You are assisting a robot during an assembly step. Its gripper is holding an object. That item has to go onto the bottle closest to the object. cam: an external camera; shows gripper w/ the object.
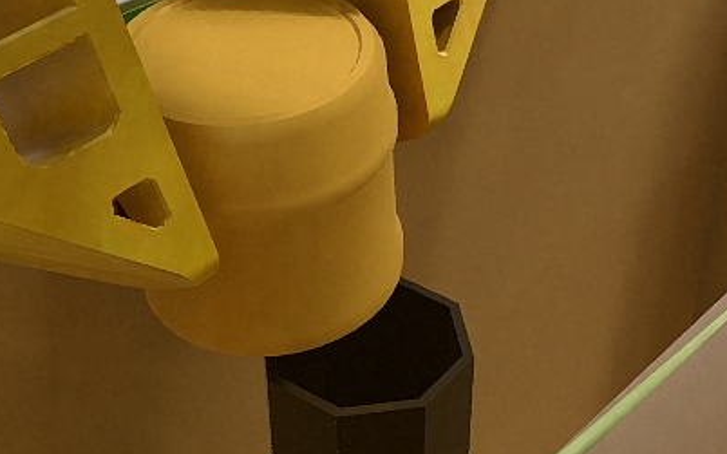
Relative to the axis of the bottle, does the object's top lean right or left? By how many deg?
Left, 3 deg
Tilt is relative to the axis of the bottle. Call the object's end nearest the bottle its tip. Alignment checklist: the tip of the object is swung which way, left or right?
right
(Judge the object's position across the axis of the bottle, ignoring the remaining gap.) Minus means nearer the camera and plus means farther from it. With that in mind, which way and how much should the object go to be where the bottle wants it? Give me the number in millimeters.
-10 mm
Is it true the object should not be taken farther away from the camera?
Yes
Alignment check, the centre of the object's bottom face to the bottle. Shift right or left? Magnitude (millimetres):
Right, 12 mm
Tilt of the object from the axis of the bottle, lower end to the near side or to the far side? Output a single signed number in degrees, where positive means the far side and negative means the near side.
5
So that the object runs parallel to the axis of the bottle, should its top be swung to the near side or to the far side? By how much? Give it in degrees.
Far side, 5 deg
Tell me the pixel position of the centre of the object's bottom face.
(275, 261)
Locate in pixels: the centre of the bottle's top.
(367, 340)
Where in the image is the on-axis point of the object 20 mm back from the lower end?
(257, 142)
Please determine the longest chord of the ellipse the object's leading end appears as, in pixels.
262 px
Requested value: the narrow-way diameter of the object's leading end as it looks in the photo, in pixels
174 px
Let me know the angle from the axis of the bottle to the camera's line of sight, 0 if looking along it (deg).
48 deg
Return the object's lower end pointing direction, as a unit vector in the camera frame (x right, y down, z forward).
[-0.03, 0.75, 0.66]
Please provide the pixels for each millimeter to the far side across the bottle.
5.2
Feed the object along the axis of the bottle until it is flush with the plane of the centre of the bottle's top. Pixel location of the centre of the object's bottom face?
(277, 297)
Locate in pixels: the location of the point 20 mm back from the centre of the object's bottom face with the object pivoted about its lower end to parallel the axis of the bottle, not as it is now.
(267, 134)
